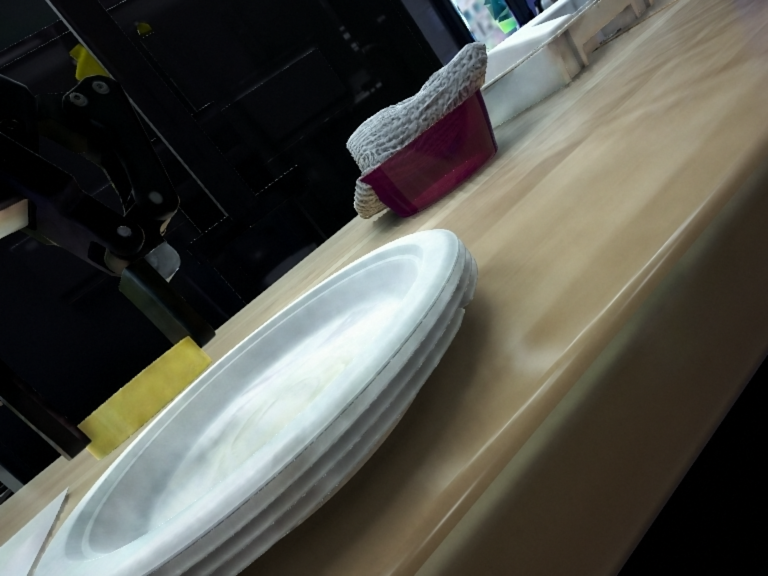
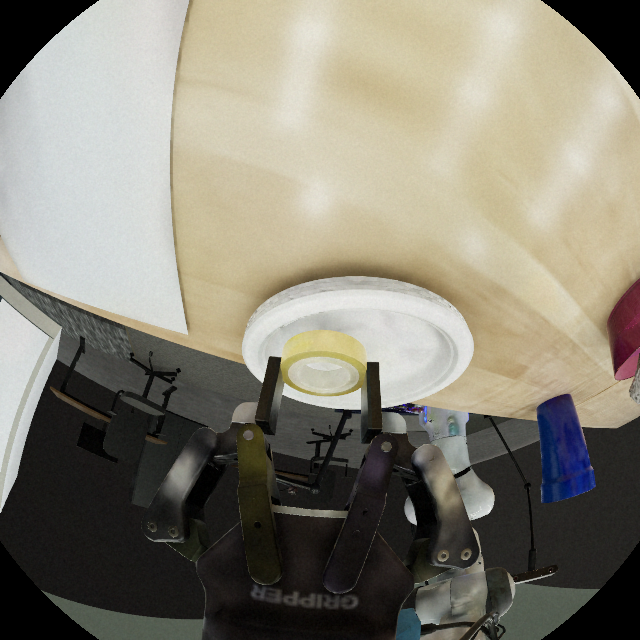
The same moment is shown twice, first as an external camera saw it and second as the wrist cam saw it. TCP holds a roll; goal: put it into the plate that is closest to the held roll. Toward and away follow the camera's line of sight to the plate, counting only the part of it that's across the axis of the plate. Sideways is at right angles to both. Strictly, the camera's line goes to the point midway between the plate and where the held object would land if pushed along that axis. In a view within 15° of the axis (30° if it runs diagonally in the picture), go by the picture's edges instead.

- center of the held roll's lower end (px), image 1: (159, 407)
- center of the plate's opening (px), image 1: (259, 367)
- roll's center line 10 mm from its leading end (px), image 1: (139, 386)
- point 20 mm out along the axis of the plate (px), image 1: (218, 321)
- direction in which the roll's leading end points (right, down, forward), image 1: [0.64, 0.75, 0.16]
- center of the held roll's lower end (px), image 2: (324, 356)
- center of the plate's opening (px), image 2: (359, 372)
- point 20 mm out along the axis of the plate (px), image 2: (358, 401)
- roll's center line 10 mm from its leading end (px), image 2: (323, 372)
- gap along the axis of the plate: 8.1 mm
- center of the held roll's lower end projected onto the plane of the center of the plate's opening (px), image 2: (325, 344)
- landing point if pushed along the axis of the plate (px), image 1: (176, 423)

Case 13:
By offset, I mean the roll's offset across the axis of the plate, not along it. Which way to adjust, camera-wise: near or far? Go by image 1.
Near.

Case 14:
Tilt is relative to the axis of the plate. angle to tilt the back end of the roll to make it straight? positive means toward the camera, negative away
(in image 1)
+5°

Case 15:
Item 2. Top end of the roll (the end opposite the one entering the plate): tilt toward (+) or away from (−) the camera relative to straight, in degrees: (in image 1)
-5°

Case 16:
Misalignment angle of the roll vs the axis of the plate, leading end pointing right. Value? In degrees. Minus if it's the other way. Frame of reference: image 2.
-1

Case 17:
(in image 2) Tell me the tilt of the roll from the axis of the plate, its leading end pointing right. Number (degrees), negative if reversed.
-1
